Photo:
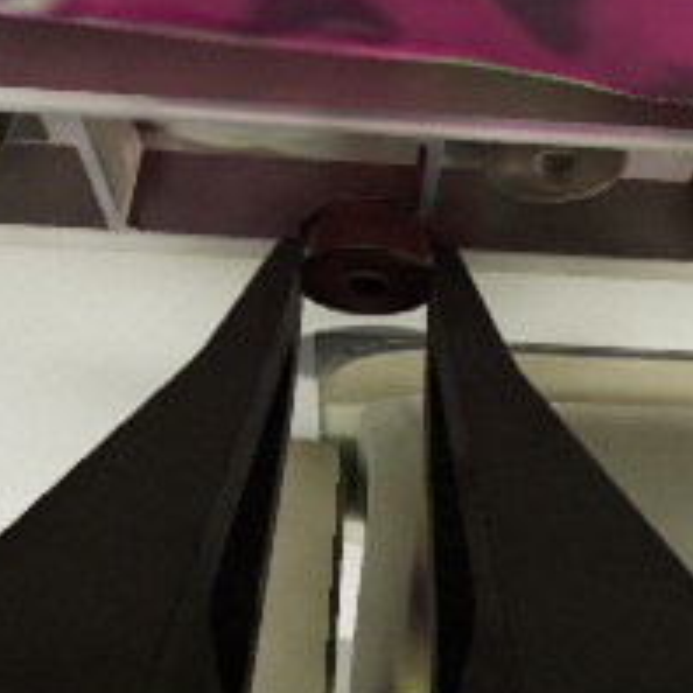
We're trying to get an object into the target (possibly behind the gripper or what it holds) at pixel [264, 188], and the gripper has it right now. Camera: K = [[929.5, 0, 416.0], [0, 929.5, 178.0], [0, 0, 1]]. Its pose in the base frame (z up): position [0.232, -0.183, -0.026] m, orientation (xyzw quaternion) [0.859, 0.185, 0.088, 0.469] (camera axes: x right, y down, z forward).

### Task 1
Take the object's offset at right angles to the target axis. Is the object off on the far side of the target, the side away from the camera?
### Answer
Yes
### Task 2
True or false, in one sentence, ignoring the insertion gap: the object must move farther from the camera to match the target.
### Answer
False, it must not move farther from the camera.
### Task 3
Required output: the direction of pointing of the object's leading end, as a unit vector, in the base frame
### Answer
[0.02, -0.01, -1.00]
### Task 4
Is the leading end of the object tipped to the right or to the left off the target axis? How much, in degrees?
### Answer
1° right
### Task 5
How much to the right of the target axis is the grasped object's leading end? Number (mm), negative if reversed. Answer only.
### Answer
16
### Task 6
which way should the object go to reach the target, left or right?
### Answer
left
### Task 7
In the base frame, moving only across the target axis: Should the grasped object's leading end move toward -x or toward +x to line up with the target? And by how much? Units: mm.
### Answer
18 mm -x
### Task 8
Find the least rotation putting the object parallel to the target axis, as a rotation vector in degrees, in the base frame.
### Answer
[1, 1, 0]
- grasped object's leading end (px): [369, 233]
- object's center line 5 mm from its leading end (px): [367, 263]
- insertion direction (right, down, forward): [0.02, -0.84, 0.54]
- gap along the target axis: 1 mm
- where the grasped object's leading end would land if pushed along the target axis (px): [370, 229]
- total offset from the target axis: 18 mm
